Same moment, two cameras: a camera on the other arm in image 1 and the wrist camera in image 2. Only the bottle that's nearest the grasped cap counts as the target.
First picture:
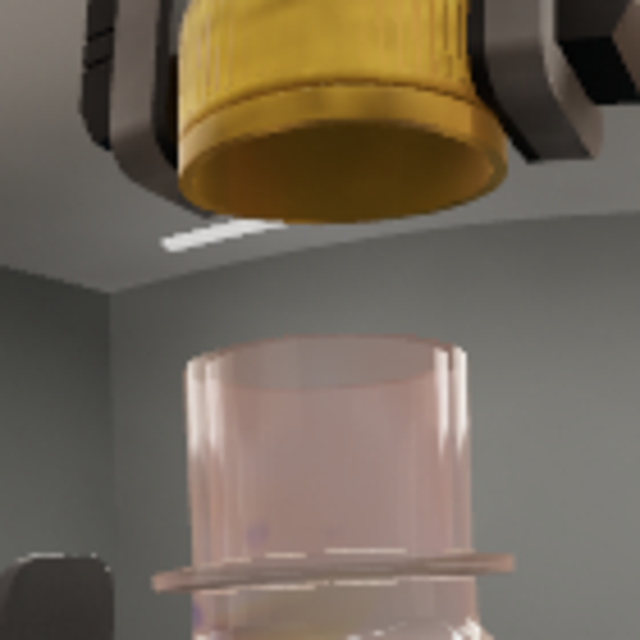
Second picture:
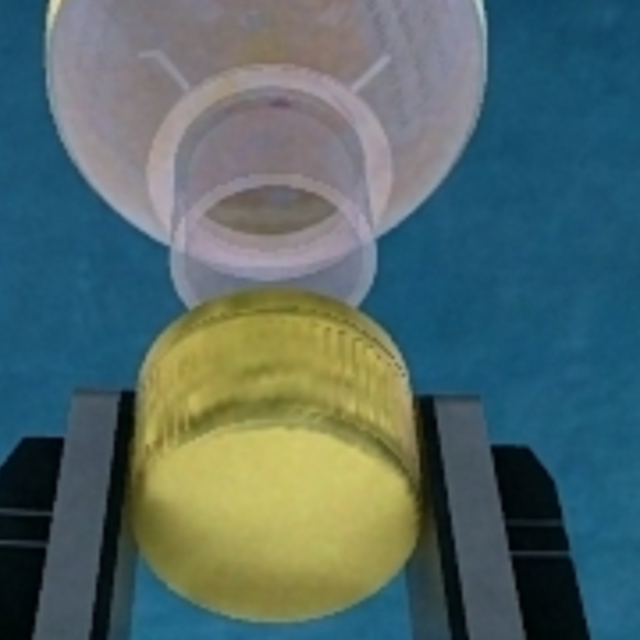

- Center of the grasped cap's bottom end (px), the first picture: (342, 177)
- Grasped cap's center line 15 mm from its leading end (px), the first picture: (339, 51)
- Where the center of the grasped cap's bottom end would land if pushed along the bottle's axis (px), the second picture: (271, 290)
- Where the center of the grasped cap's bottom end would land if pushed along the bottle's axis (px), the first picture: (346, 370)
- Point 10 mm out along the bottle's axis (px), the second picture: (273, 310)
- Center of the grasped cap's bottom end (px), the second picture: (273, 399)
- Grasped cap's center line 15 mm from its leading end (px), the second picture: (275, 491)

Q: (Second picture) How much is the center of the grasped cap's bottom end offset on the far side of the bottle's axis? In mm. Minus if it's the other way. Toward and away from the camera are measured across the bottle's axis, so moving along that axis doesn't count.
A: 4
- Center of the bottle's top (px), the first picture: (325, 363)
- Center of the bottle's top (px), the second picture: (272, 262)
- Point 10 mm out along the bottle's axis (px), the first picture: (323, 264)

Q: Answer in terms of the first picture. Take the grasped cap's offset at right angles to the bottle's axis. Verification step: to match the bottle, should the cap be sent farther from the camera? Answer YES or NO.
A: NO

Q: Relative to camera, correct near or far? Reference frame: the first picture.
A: Near
